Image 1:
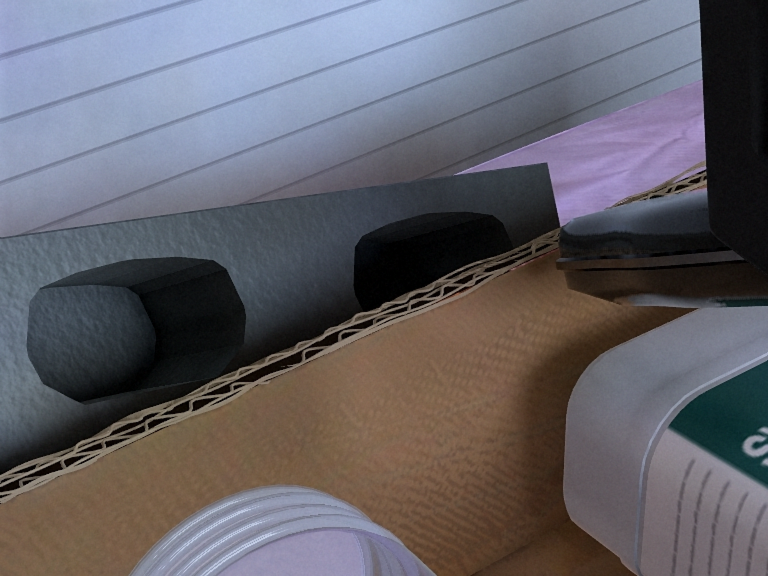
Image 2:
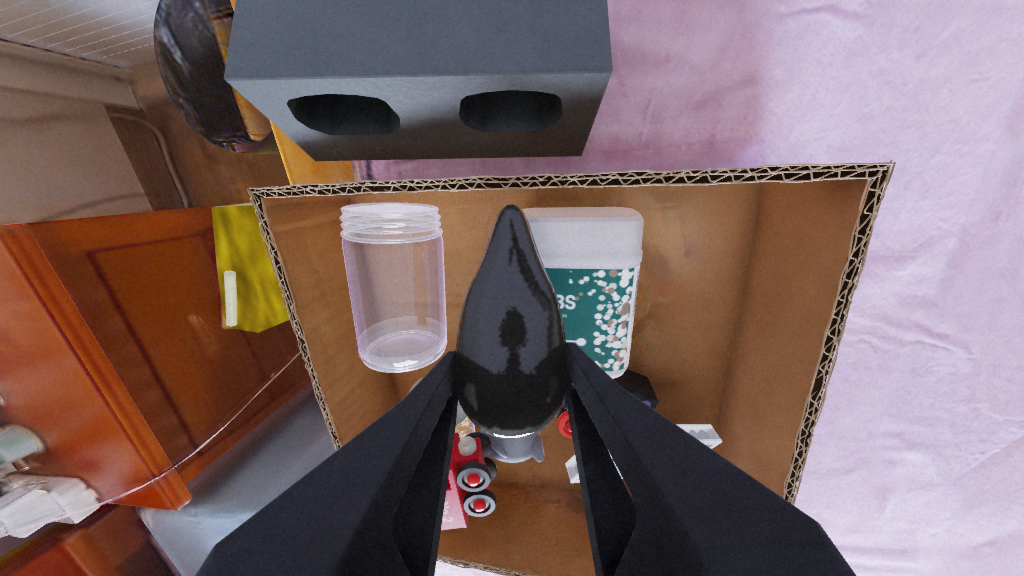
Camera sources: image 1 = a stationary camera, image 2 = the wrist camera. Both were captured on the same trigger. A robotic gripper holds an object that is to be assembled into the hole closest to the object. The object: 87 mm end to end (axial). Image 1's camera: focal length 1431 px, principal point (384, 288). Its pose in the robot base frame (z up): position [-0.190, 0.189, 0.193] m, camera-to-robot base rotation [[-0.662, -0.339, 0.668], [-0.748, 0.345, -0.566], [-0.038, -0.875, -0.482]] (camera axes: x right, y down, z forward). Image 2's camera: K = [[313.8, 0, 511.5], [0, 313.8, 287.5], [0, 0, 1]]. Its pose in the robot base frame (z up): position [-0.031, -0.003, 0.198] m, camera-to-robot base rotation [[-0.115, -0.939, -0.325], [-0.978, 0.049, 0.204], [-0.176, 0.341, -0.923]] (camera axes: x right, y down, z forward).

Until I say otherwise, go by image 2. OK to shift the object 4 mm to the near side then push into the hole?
Not yet. Tilt the object's rear end 4° to the near side, pivoting on its leading end. Then make that move, and guide it straight in.
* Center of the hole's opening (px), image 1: (438, 269)
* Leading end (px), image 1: (565, 260)
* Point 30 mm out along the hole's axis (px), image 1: (536, 246)
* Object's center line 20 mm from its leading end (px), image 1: (646, 252)
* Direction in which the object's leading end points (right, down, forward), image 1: [-0.56, 0.06, 0.83]
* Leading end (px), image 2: (511, 205)
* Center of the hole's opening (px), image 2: (510, 112)
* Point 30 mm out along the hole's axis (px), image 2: (512, 183)
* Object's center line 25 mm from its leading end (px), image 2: (511, 269)
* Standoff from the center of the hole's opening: 37 mm
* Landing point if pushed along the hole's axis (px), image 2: (510, 119)
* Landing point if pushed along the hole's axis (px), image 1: (441, 288)
